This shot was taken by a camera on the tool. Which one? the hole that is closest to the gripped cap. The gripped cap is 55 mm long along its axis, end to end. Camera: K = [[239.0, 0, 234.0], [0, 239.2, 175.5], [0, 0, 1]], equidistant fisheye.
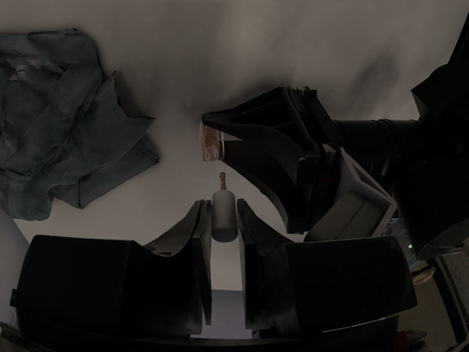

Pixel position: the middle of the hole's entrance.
(211, 158)

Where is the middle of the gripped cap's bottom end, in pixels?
(222, 173)

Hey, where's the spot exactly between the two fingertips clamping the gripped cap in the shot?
(222, 186)

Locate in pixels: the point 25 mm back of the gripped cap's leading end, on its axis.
(223, 198)

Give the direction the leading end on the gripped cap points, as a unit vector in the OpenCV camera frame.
[-0.06, -0.64, 0.76]

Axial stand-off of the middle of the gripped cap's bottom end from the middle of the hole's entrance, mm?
28.2 mm

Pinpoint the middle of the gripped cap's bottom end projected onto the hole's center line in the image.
(210, 181)

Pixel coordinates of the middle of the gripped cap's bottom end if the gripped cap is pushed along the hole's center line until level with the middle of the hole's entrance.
(222, 150)

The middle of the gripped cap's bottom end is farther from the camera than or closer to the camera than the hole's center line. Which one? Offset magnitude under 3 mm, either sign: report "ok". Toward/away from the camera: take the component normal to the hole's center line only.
Closer

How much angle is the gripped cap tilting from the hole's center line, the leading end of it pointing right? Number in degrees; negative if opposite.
-1

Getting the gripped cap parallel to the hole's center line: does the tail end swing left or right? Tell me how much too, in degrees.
1 degree left
